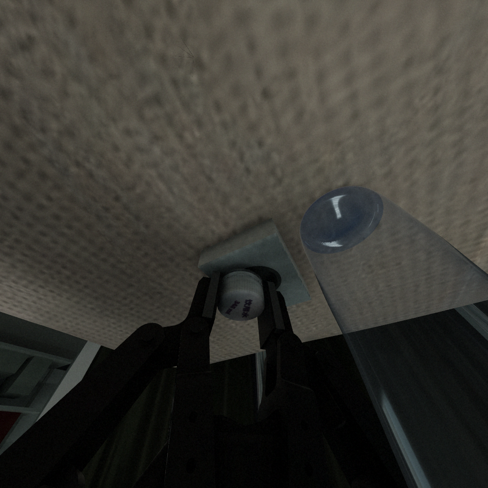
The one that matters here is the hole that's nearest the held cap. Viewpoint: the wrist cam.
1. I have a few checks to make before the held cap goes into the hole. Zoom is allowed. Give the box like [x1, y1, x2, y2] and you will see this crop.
[160, 190, 320, 350]
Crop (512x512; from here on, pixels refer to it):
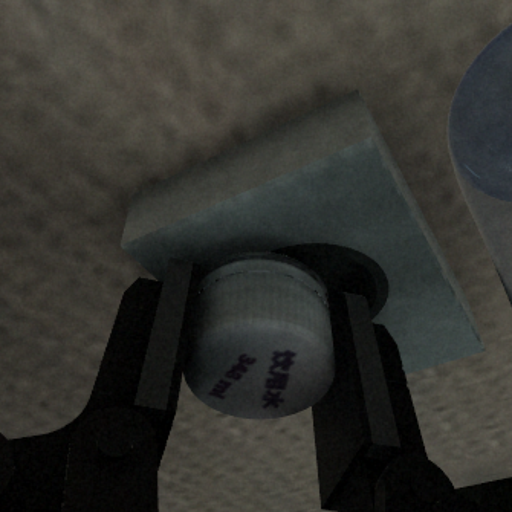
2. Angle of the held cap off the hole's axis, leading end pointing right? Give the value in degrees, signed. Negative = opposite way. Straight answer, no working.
1
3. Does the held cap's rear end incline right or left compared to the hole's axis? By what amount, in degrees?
1° left
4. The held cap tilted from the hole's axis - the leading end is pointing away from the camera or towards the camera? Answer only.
Away
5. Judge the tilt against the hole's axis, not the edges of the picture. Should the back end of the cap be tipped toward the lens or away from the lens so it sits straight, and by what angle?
Away from the lens, 7°
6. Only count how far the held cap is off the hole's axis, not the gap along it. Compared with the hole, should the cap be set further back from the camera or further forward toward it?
Further back
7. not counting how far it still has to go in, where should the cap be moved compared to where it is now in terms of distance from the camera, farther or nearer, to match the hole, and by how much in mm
farther, 9 mm
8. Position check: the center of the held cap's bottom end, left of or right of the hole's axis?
Left
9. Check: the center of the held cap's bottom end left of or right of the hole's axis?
Left
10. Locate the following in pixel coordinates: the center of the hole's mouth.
(309, 297)
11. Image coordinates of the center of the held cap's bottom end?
(258, 304)
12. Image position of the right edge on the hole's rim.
(377, 293)
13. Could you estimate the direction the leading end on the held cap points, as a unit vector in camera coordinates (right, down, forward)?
[0.00, -0.54, 0.84]
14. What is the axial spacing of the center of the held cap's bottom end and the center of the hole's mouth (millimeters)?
8
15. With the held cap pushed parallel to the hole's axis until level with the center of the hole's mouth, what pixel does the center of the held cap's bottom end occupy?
(258, 276)
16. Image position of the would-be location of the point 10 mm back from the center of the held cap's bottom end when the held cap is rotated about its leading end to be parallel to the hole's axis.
(259, 343)
